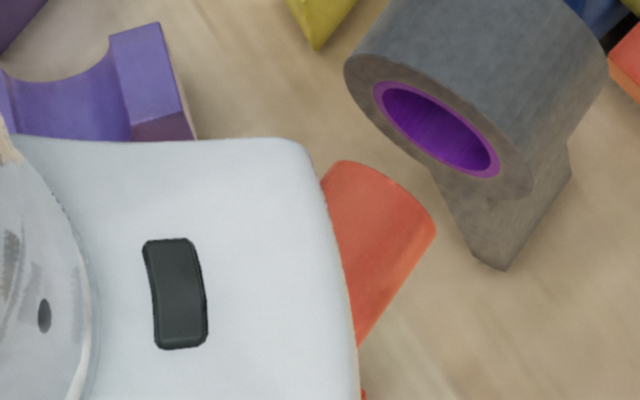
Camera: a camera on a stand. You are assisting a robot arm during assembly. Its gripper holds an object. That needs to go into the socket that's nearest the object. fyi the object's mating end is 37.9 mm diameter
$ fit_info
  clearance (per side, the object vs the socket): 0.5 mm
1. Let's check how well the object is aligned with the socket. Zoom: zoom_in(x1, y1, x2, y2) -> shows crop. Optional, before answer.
zoom_in(280, 40, 530, 290)
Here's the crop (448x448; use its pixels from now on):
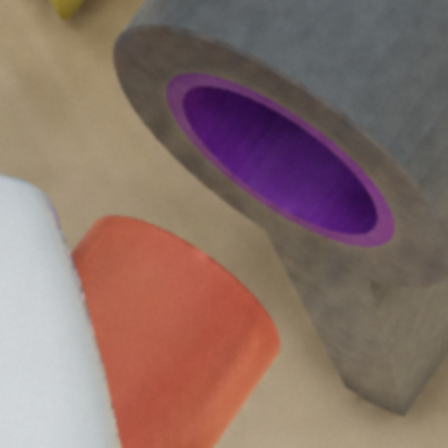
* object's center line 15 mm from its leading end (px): (136, 357)
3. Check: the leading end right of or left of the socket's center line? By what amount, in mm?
0 mm
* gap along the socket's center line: 28 mm
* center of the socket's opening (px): (279, 161)
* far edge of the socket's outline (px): (256, 192)
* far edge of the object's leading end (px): (164, 318)
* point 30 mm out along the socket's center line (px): (179, 300)
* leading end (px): (186, 287)
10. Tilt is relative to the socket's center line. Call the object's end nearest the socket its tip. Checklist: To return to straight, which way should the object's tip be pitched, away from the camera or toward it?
The tip should be pitched 3° toward the camera.
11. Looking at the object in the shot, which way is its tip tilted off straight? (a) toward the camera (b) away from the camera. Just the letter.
b
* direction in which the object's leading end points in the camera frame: [0.56, -0.76, 0.33]
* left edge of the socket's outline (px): (184, 93)
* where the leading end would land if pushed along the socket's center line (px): (278, 159)
